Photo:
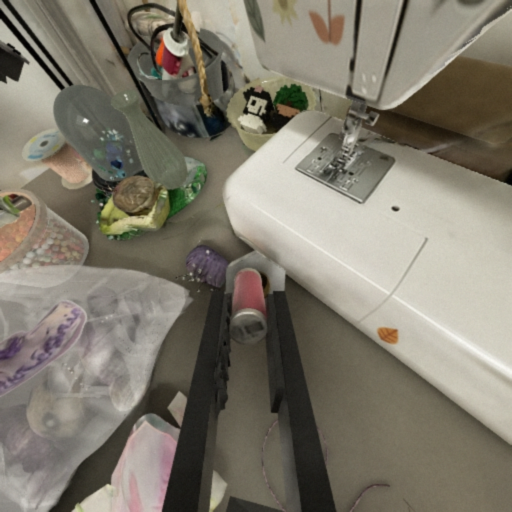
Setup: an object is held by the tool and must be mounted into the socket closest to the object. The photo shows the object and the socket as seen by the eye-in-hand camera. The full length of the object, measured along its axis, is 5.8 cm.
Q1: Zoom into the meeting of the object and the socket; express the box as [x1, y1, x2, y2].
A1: [180, 220, 290, 330]
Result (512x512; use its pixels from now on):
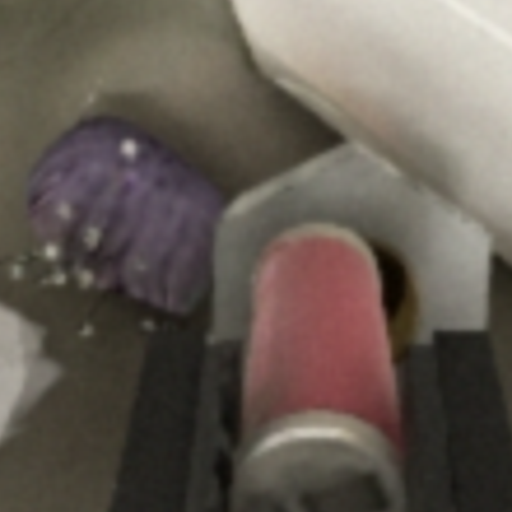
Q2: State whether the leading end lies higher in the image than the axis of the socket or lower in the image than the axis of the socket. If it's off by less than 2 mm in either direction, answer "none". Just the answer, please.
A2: Higher
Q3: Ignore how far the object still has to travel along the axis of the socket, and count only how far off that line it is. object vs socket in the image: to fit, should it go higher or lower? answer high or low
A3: low
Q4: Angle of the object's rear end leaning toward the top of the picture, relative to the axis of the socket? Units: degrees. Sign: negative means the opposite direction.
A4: -14.6
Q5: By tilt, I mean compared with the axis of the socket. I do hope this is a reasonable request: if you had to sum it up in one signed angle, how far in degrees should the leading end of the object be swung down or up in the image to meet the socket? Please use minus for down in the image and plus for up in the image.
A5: -14.6°
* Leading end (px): (315, 281)
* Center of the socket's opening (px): (350, 309)
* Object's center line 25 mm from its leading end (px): (316, 358)
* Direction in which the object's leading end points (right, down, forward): [-0.04, -0.33, 0.94]
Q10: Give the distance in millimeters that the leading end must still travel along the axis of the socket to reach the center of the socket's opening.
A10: Unclear from nearly end-on: roughly 0 to 18 mm. A look from the side would settle it.
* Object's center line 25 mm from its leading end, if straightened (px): (314, 316)
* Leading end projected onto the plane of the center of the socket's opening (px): (316, 277)
